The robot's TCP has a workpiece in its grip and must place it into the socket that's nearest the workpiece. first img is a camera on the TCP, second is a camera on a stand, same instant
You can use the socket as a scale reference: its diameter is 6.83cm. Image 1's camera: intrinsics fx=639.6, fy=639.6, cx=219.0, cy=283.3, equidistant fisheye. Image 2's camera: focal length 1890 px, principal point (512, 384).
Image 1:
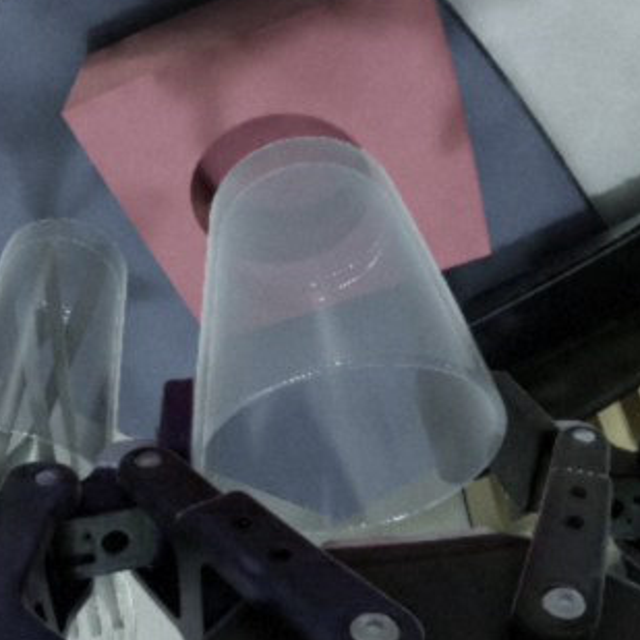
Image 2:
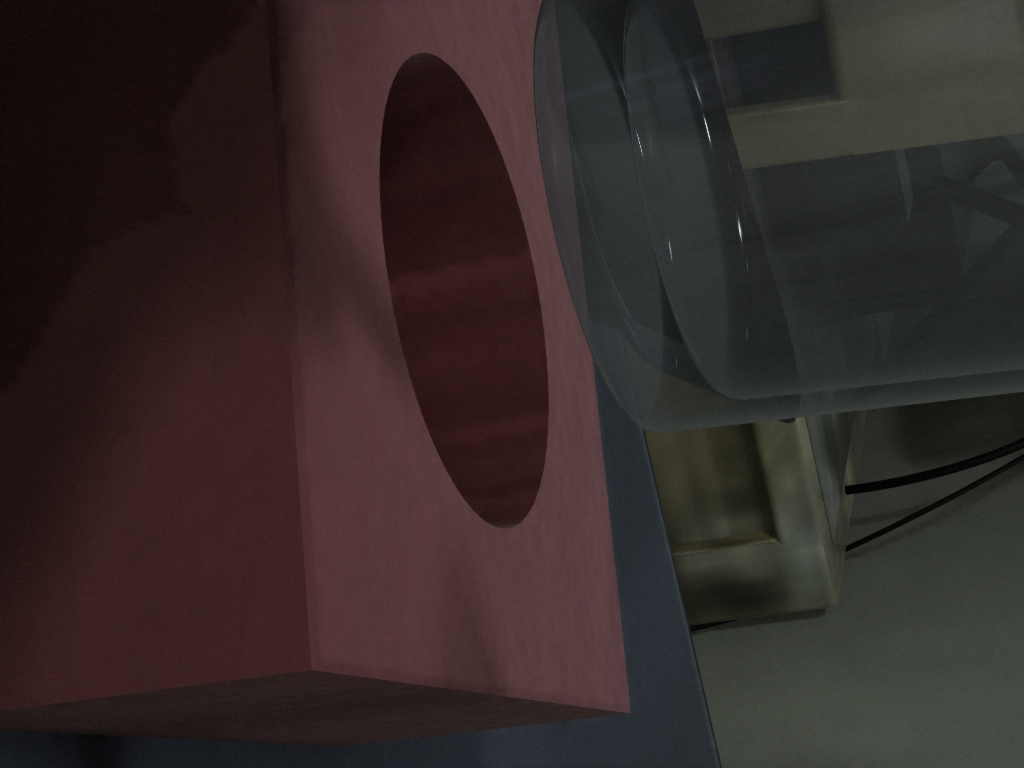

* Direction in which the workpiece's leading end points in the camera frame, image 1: [-0.02, -0.67, 0.74]
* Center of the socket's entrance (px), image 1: (282, 194)
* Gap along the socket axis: 21.2 mm
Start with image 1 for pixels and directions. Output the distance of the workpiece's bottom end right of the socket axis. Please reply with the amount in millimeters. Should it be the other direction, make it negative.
6.4
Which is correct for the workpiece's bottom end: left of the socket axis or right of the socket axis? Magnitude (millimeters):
Right, 6.4 mm
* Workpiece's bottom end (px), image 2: (603, 208)
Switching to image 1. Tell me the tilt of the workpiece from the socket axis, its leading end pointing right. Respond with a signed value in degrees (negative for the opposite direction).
-1
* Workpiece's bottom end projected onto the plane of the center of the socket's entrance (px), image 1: (297, 181)
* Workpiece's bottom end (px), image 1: (303, 216)
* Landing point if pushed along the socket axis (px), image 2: (460, 236)
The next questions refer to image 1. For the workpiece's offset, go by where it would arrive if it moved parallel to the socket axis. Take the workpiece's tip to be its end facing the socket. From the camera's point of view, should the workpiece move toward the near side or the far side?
Toward the far side.
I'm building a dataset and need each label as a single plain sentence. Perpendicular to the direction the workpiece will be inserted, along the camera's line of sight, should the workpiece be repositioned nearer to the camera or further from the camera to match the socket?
It should be repositioned further from the camera.
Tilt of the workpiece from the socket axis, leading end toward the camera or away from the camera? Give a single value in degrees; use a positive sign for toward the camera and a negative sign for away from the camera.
0
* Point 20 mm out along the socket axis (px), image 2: (607, 265)
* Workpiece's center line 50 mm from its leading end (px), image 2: (967, 129)
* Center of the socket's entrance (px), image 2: (473, 290)
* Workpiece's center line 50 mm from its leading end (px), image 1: (325, 320)
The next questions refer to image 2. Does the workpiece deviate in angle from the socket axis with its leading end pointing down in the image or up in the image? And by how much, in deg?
Down, 1 degree
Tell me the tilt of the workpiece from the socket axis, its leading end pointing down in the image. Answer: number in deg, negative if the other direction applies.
1
